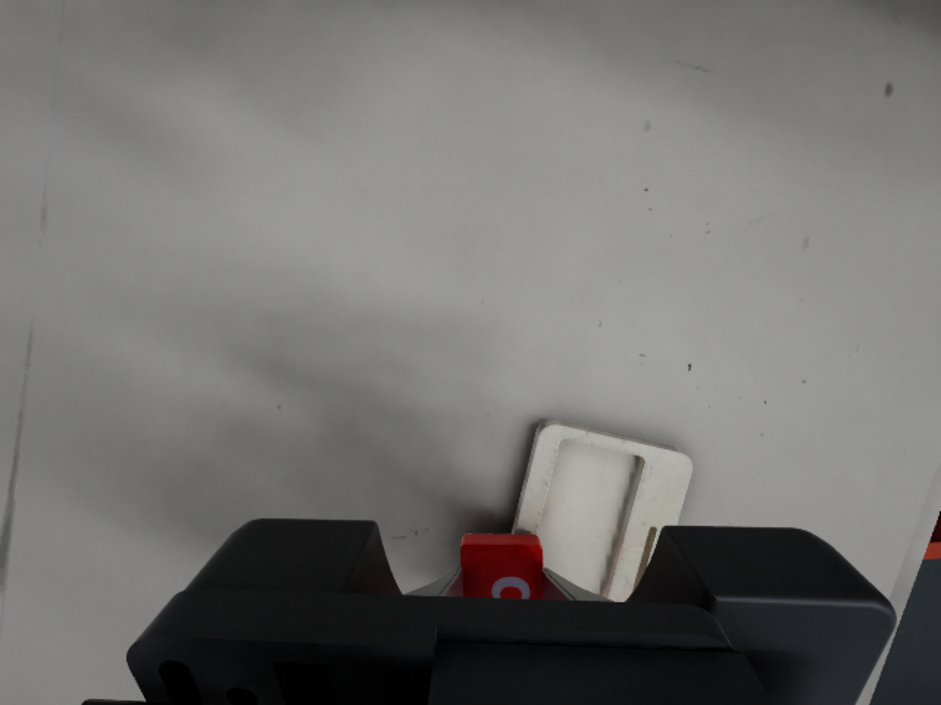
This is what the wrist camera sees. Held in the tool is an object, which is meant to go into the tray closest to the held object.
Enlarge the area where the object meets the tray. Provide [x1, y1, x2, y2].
[300, 215, 790, 705]
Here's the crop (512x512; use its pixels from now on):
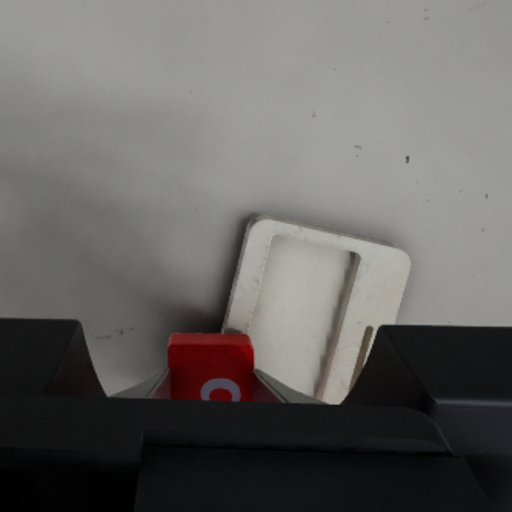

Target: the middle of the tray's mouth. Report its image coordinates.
[284, 368]

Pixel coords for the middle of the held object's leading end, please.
[210, 374]

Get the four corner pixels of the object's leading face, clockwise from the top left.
[169, 332], [250, 333], [253, 417], [171, 416]

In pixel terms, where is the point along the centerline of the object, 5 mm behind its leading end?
[211, 382]

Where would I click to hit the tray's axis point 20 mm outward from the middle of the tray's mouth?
[296, 407]

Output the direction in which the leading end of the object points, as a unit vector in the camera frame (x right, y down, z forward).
[0.06, 0.04, 1.00]

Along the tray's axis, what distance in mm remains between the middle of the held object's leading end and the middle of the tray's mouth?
3 mm

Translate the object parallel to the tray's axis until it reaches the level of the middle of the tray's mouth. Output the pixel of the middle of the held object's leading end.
[210, 368]

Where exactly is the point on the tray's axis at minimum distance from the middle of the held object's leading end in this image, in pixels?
[286, 374]

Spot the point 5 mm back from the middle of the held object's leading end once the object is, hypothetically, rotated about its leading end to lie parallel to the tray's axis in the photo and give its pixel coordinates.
[211, 383]

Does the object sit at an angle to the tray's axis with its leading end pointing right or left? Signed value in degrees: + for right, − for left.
-1.4

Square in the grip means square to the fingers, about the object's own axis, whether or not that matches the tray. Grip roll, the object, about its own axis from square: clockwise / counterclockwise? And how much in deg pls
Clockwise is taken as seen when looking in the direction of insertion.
0.9 deg counterclockwise

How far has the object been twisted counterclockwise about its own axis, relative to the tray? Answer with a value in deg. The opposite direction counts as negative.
14.0

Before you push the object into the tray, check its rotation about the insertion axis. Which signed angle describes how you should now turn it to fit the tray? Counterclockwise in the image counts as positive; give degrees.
-14.0°

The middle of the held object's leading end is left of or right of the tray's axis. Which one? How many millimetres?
28 mm left

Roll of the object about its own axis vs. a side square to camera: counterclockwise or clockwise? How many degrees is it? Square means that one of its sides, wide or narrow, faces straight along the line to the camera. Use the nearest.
1.3 deg clockwise

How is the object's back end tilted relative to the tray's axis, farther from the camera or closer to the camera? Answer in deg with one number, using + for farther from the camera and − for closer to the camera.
-7.1

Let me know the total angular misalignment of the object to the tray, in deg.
7.2
